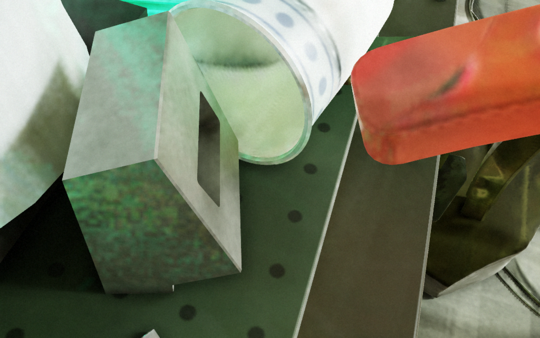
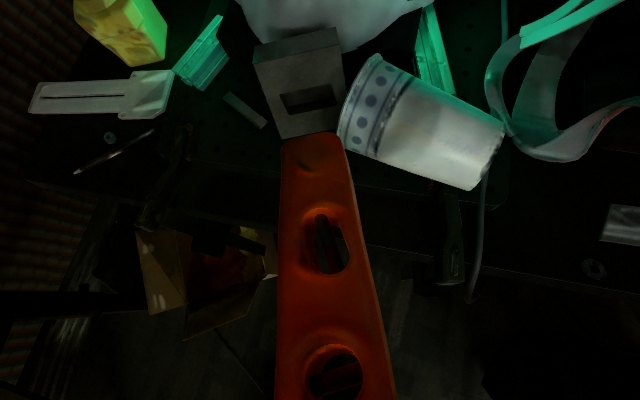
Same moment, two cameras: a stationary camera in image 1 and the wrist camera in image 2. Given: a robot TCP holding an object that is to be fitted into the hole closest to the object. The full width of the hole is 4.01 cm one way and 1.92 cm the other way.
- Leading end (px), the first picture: [356, 112]
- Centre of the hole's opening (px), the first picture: [209, 148]
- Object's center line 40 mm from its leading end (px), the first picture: [488, 80]
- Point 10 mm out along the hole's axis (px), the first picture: [238, 141]
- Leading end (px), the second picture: [313, 143]
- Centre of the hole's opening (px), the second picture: [308, 100]
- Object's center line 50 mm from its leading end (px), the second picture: [319, 206]
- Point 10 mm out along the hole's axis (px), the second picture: [309, 108]
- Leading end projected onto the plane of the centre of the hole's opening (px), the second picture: [309, 100]
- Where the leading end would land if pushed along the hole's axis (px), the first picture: [210, 146]
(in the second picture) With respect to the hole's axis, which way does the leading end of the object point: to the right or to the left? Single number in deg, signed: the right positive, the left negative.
-0.5
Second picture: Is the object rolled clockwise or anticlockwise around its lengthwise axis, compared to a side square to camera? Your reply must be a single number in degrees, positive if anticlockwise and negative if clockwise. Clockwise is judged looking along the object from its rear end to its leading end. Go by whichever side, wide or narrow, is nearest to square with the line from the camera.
7.3
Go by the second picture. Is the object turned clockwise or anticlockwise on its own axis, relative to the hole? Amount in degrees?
Clockwise, 0.4 deg
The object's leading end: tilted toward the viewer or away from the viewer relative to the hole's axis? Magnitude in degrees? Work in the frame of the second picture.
Away, 0.2 deg
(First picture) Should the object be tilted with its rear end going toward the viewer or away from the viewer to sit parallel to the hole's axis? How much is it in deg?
Toward, 0.2 deg
